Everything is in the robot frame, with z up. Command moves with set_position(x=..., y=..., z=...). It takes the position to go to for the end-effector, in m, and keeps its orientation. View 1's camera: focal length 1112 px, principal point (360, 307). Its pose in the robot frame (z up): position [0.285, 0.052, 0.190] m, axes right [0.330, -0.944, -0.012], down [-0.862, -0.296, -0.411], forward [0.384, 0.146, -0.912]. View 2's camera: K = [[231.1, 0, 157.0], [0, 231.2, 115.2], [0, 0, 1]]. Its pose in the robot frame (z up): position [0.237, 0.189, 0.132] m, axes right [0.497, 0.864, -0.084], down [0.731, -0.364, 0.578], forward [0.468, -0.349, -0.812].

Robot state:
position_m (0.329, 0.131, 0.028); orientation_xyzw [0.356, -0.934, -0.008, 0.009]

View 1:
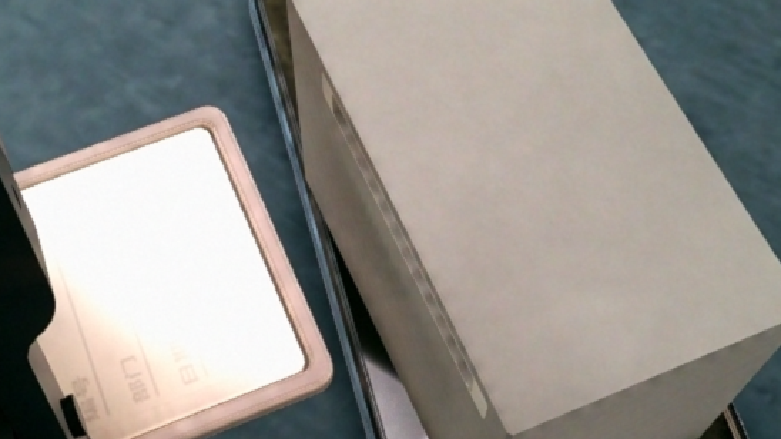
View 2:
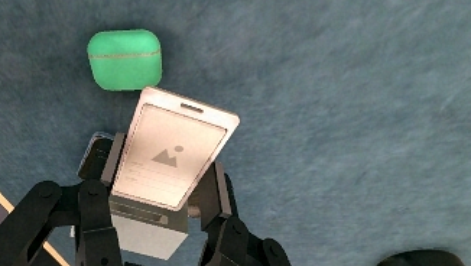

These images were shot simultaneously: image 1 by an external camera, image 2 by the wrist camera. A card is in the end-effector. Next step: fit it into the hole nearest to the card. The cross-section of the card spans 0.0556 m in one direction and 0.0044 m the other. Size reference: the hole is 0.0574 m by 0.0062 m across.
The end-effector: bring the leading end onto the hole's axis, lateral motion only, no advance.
set_position(x=0.323, y=0.126, z=0.028)
